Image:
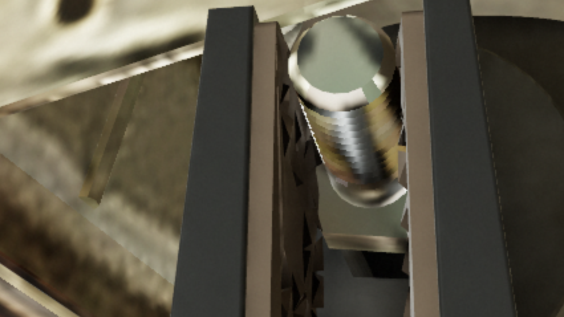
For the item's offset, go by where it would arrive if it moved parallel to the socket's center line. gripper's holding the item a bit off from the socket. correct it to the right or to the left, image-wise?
to the right
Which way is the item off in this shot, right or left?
It's off to the left.
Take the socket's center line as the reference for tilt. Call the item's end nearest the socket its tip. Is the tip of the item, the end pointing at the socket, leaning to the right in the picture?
No
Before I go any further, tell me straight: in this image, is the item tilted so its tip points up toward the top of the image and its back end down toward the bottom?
No
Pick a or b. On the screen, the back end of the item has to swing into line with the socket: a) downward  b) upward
a
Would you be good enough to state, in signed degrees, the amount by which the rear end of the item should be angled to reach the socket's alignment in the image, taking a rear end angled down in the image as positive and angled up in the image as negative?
+4°
